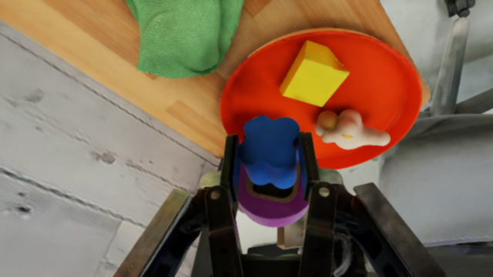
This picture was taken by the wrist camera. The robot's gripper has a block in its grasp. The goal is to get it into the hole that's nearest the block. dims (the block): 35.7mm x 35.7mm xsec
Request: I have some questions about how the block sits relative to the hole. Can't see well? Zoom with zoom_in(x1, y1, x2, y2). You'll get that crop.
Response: zoom_in(230, 120, 340, 230)
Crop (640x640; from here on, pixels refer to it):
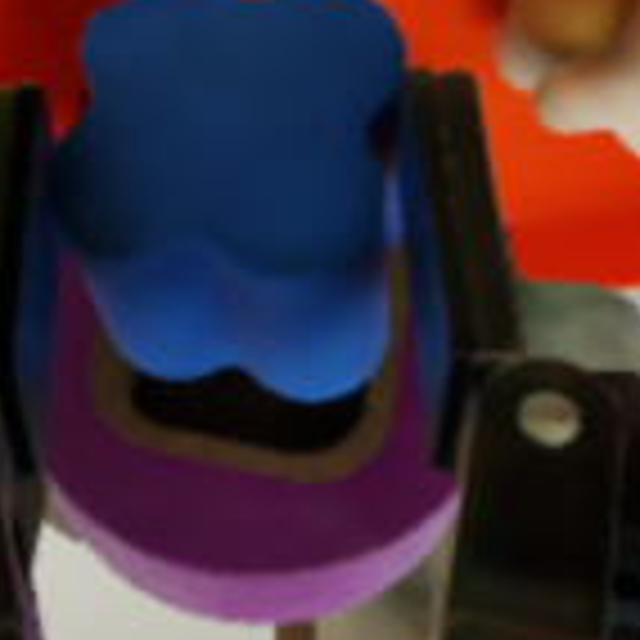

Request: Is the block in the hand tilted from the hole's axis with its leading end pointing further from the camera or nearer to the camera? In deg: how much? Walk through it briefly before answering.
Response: If it were straight, the block would be seen about 23° from end-on
It's seen about 23° from end-on
Its tail end leans 23 - 23 = 0°
Answer: 0 deg

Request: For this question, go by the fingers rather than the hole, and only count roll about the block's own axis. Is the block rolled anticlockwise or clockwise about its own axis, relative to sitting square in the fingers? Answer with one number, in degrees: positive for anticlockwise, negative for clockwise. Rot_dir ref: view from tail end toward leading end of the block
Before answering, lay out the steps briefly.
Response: Across its leading end, its midline runs from (122,240) to (397,278)
Square in the fingers, that would run from (119,267) to (397,251)
So it's rolled about 12° clockwise
Answer: -12

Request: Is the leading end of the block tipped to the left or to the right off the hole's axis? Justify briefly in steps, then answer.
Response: Leading end at (256,259)
30 mm back along its center line: (234,155)
If it were straight, that would be at (255,155)
The difference has a component of 21.1 px to the left
At about 9.03 px/mm, that's 21.1 / 9.03 = 2.3 mm
Its tail end leans asin(2.3 / 30) = 4° that way, so its leading end points to the right
Answer: right

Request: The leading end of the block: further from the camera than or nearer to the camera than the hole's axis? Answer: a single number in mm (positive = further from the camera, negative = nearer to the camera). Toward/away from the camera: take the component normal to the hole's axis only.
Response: -3.6

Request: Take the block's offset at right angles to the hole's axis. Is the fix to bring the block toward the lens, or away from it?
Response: Away from the lens, 3.6 mm.

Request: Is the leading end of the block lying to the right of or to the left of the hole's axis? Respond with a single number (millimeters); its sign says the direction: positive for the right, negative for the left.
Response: +0.8
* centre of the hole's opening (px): (251,320)
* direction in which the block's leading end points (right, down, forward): [0.18, 0.48, 0.86]
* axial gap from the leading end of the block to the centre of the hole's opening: 32.5 mm
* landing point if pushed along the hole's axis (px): (257,343)
